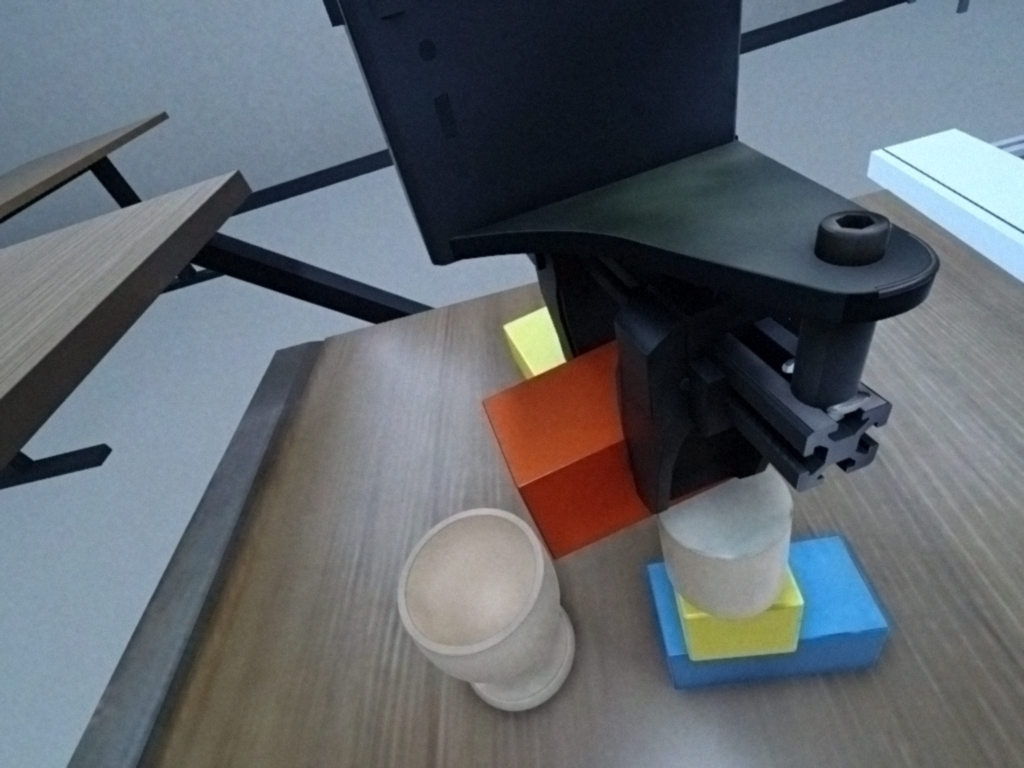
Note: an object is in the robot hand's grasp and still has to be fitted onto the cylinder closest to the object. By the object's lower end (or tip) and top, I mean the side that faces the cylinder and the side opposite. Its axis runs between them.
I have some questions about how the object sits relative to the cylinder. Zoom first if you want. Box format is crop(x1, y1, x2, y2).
crop(370, 300, 830, 760)
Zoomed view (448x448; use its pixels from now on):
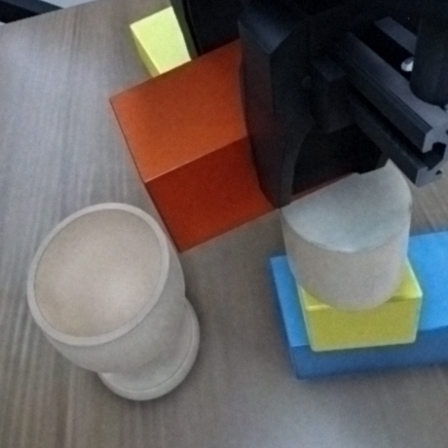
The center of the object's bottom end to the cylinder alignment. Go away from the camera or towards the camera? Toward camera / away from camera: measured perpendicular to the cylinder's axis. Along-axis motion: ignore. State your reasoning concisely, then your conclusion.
Lower end at (266, 158), cylinder at (341, 193)
Gap along the axis ≈ 1.6 mm
Pushed straight on, it lands at (266, 162)
Its miss has a component of 35.1 px away from the camera
Scale that way ≈ 3.32 px/mm
Offset = 35.1 / 3.32 = 10.6 mm
Answer: Towards
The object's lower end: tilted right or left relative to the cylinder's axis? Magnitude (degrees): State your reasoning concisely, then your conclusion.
Lower end at (266, 158)
10 mm back along its center line: (260, 134)
If it were straight, that would be at (261, 133)
The difference has a component of 1.1 px left
At about 4.15 px/mm, that's 1.1 / 4.15 = 0.3 mm
Its top leans asin(0.3 / 10) = 2° that way, so its lower end points right
Answer: Right, 2°
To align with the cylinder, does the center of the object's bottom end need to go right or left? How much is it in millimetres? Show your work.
Lower end at (266, 158), cylinder at (341, 193)
Gap along the axis ≈ 1.6 mm
Pushed straight on, it lands at (266, 162)
Its miss has a component of 70.0 px left
Scale that way ≈ 4.19 px/mm
Offset = 70.0 / 4.19 = 16.7 mm
Answer: Right, 16.7 mm
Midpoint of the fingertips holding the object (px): (273, 123)
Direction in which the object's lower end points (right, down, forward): [0.30, 0.71, 0.64]
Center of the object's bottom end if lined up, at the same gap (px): (340, 189)
